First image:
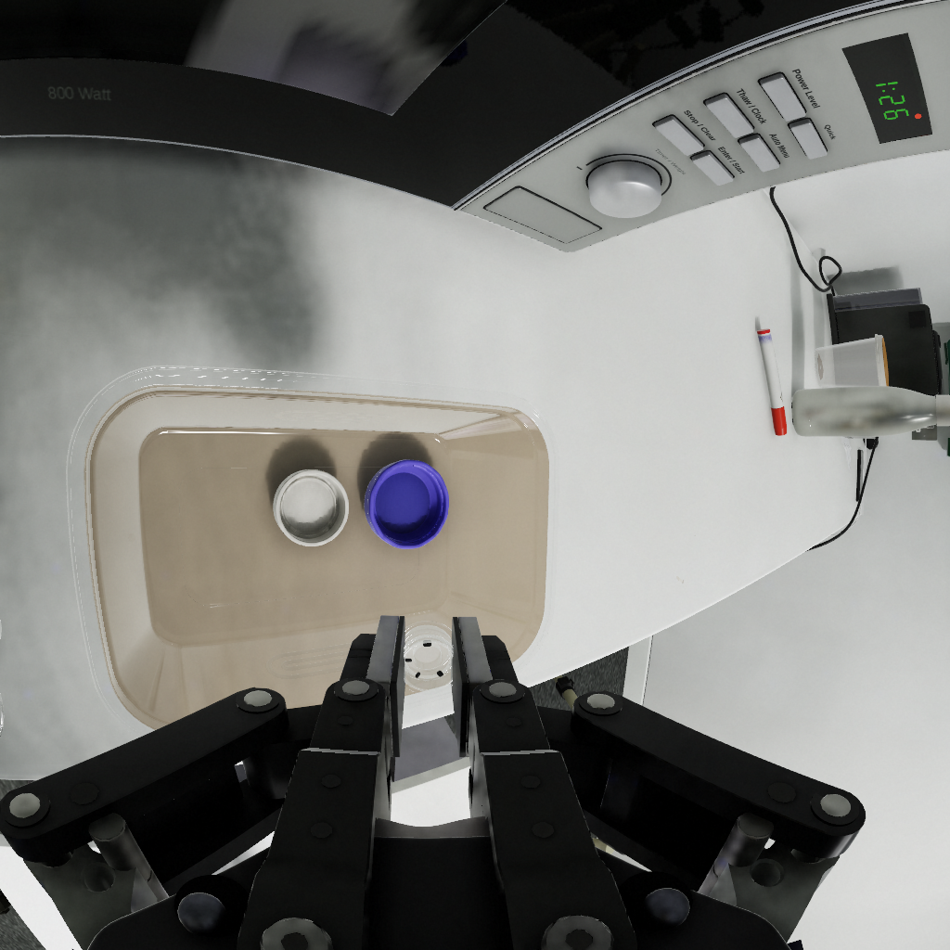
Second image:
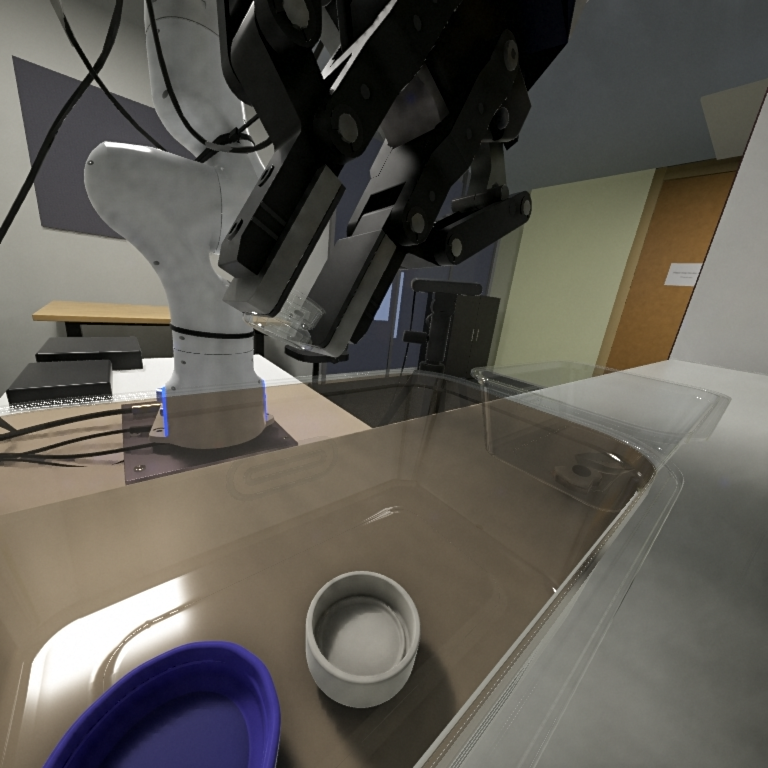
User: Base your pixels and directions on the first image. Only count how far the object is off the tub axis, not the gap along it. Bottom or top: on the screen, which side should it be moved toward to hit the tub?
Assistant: top

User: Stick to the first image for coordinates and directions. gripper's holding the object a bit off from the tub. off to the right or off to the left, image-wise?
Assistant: to the right

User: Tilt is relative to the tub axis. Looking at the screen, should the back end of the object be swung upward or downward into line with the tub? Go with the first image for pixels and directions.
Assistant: upward

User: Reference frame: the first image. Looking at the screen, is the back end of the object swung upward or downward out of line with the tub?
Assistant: downward

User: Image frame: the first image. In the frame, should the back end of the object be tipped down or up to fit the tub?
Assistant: up

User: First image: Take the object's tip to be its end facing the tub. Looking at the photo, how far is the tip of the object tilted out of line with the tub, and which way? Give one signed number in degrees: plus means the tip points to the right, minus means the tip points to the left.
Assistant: 26.5°

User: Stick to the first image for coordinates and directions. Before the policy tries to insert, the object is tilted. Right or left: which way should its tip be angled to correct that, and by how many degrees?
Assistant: Left, 26.5 degrees

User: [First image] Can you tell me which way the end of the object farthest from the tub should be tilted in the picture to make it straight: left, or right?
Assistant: Right
